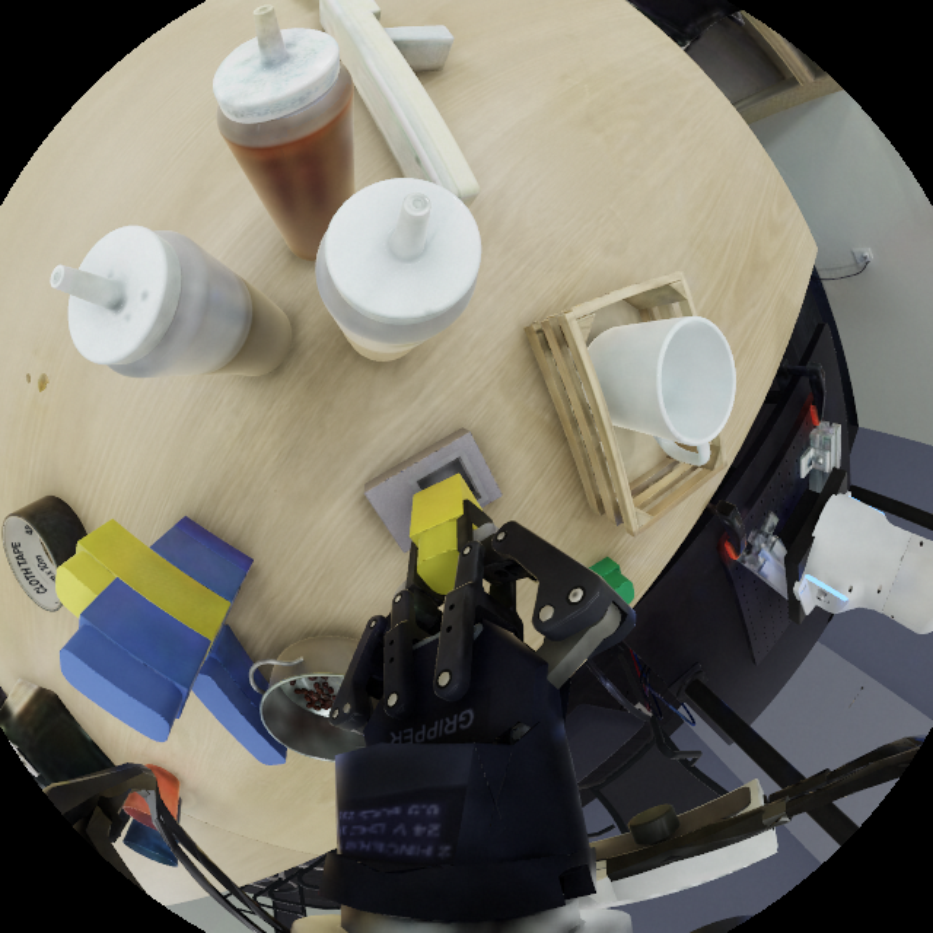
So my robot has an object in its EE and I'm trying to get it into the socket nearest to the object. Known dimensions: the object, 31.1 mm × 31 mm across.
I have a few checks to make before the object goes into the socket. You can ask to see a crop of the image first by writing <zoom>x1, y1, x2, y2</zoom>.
<zoom>320, 410, 530, 620</zoom>
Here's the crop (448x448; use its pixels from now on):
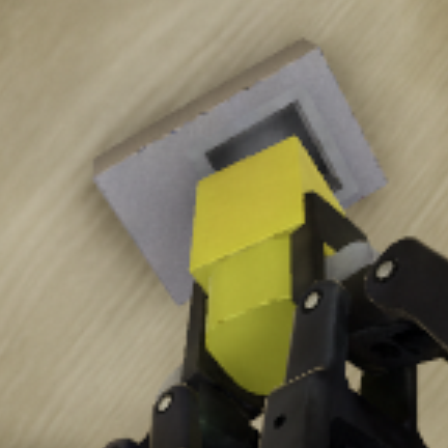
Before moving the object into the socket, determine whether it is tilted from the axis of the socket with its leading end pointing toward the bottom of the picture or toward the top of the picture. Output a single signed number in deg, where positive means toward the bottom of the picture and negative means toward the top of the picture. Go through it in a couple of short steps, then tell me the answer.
Leading end at (272, 199)
50 mm back along its center line: (277, 325)
If it were straight, that would be at (319, 273)
The difference has a component of 53.6 px toward the bottom of the picture
At about 3.91 px/mm, that's 53.6 / 3.91 = 13.7 mm
Its tail end leans asin(13.7 / 50) = 16° that way, so its leading end points toward the top of the picture
Final answer: -16
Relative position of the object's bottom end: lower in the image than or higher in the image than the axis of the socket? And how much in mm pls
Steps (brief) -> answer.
Leading end at (272, 199), socket at (275, 171)
Gap along the axis ≈ 18.7 mm
Pushed straight in, it lands at (259, 179)
Its miss has a component of 6.6 px toward the bottom of the picture
Scale that way ≈ 3.14 px/mm
Offset = 6.6 / 3.14 = 2.1 mm
Final answer: Lower, 2.1 mm
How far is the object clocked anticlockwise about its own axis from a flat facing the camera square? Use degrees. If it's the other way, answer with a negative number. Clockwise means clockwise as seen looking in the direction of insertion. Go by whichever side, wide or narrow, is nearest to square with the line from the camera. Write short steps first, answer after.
Across its leading end, its midline runs from (225, 220) to (322, 176)
Square to the camera, that would run from (217, 201) to (327, 197)
So it's rolled about 27° anticlockwise
Final answer: 27
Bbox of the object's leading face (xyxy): [196, 134, 346, 257]
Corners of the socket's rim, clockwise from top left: (202, 154), (297, 99), (344, 187), (254, 240)
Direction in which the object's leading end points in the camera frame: [-0.06, -0.50, 0.86]
